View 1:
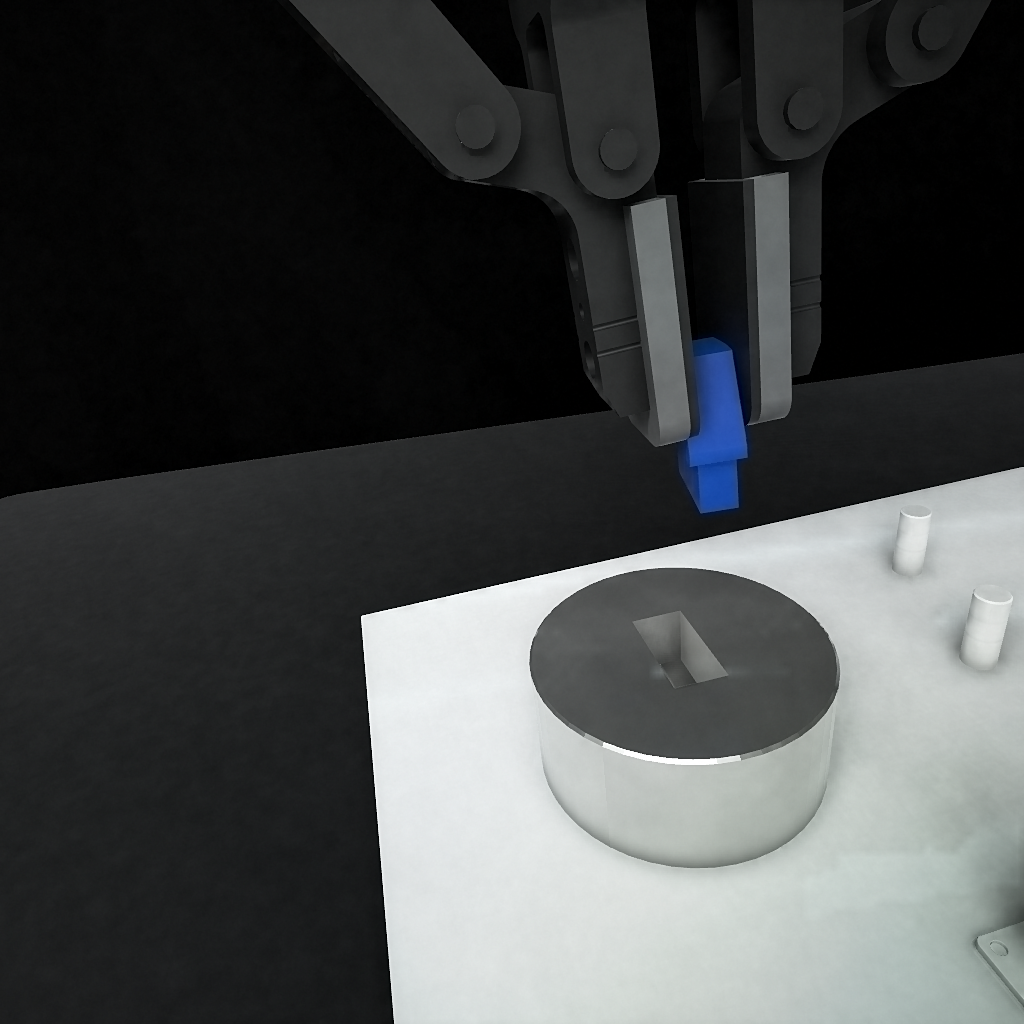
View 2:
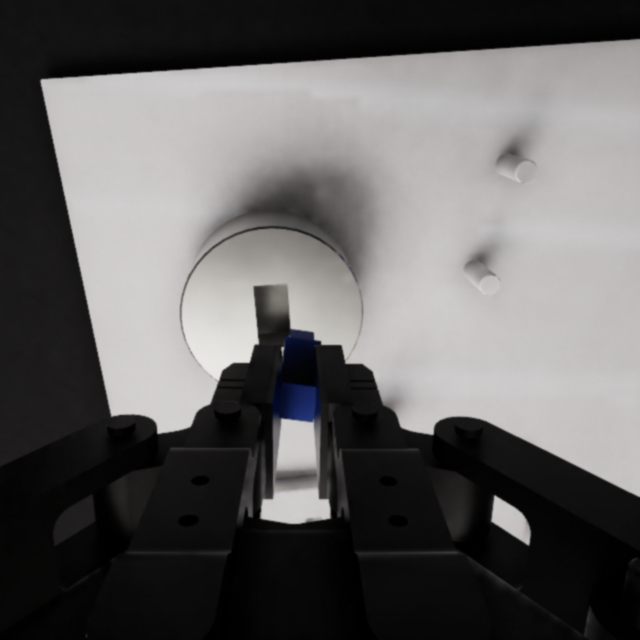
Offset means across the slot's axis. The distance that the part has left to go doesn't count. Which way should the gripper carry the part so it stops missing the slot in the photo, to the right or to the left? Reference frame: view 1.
It should carry it to the left.
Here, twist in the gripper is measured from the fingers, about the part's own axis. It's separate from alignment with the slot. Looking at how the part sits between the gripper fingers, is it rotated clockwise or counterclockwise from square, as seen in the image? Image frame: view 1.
Clockwise
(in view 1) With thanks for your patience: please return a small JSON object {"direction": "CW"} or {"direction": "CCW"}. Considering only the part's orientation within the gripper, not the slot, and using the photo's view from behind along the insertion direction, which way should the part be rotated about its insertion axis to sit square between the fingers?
{"direction": "CCW"}
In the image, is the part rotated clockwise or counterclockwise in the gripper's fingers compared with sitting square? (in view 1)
clockwise
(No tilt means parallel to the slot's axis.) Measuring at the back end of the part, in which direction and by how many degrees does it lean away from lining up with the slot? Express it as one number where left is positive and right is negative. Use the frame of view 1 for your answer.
+4°
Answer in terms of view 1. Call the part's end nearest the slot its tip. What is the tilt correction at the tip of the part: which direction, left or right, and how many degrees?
Left, 4°
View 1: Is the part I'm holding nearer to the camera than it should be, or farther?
It's farther than it should be.
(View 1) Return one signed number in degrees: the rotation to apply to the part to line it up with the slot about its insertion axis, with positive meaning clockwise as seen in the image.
-12
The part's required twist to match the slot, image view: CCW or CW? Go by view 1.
CCW
